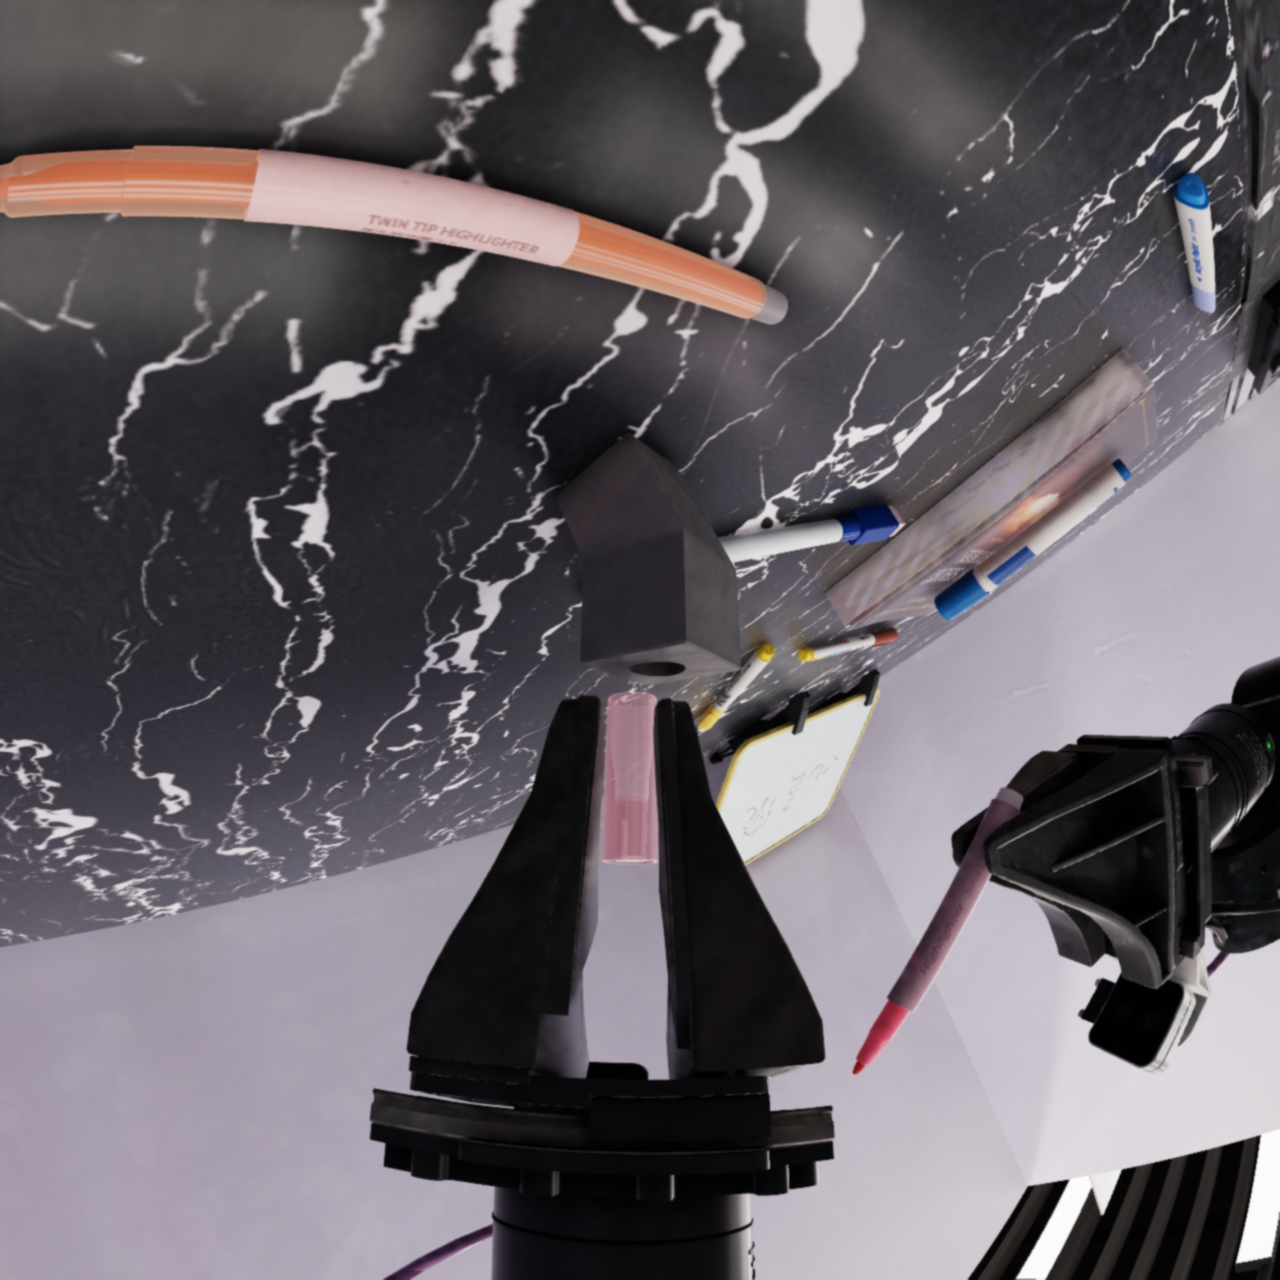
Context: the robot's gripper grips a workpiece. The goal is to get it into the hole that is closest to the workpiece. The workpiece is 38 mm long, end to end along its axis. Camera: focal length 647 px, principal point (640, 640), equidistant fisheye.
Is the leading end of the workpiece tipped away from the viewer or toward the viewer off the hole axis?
Away

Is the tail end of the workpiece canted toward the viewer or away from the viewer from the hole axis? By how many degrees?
Toward, 7°

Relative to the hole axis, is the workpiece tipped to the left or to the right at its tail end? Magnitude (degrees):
Left, 1°

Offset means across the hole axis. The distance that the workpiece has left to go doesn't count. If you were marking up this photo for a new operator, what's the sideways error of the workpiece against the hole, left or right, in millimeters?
Left, 5.9 mm

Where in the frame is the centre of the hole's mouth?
(657, 669)

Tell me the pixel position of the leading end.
(633, 699)

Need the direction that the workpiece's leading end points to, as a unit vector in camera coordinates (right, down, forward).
[0.01, -0.91, 0.42]

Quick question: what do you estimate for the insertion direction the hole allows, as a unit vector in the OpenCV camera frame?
[0.00, -0.95, 0.30]

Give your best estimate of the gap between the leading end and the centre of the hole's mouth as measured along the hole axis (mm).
7.1 mm

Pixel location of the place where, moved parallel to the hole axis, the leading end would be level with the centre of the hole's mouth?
(633, 670)

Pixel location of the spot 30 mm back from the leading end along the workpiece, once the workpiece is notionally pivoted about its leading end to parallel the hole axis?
(633, 826)
